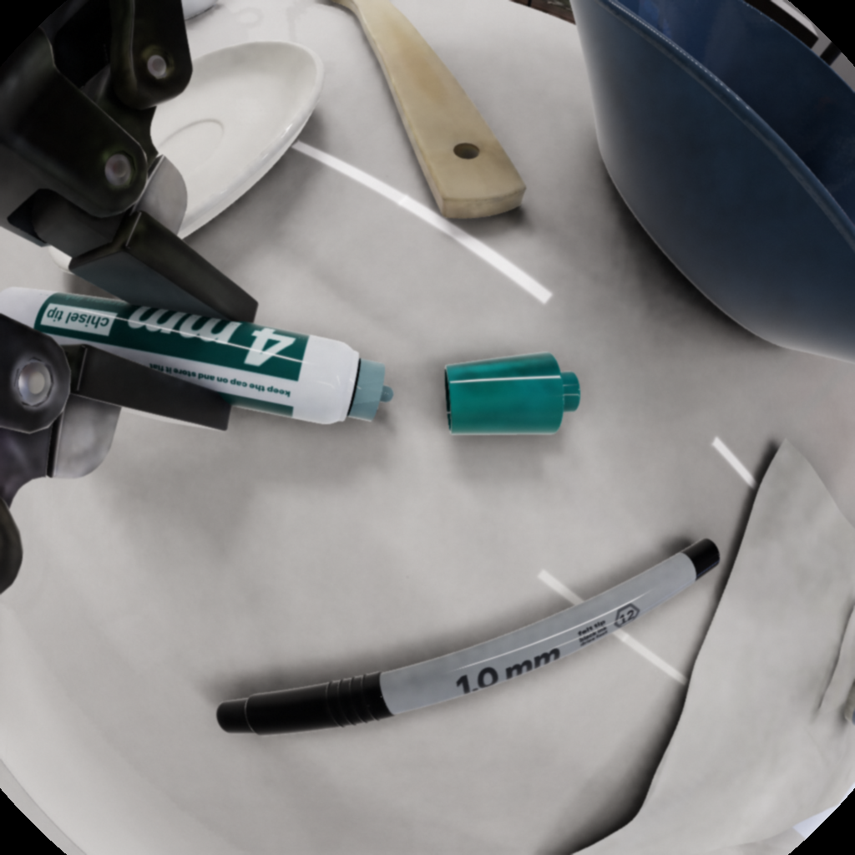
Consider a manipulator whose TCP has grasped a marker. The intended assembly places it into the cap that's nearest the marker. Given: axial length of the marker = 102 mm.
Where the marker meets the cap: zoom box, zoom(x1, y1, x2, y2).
zoom(160, 270, 480, 590)
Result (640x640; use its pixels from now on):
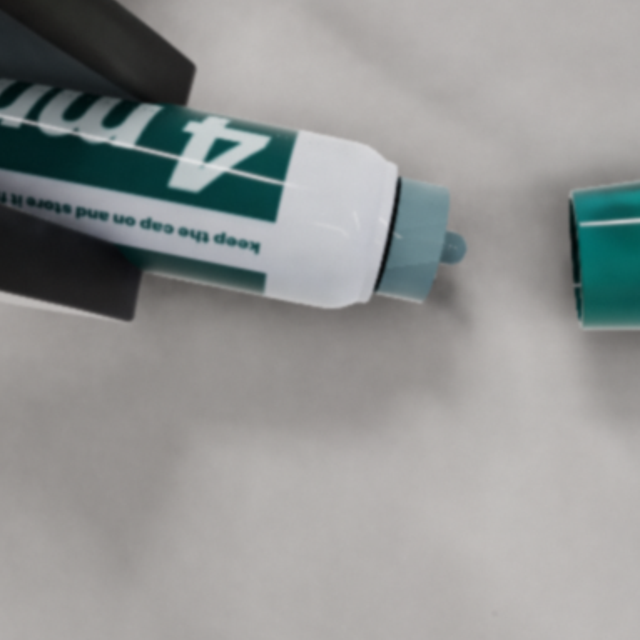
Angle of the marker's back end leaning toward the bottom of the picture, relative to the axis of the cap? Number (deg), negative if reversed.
-16
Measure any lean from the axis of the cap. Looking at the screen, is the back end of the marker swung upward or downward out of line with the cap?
upward
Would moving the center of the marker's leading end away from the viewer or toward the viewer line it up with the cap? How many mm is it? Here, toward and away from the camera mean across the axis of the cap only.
Unclear from this view: probably between 7.0 mm toward and 7.0 mm away. A closer look or another angle would help.
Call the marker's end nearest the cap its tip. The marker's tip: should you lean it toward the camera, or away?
toward
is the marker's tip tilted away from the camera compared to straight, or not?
yes
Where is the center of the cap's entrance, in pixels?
(575, 259)
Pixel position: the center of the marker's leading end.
(466, 251)
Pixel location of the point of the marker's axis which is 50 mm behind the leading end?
(15, 160)
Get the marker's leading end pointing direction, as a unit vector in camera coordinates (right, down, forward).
[0.93, 0.19, 0.30]
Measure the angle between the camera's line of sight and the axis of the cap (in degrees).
87°
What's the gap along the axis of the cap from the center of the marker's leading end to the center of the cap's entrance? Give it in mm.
11.4 mm
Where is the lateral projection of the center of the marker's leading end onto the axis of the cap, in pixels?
(467, 268)
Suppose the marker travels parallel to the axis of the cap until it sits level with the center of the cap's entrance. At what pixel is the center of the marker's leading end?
(573, 243)
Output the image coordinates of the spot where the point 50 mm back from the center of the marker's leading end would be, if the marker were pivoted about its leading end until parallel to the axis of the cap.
(64, 290)
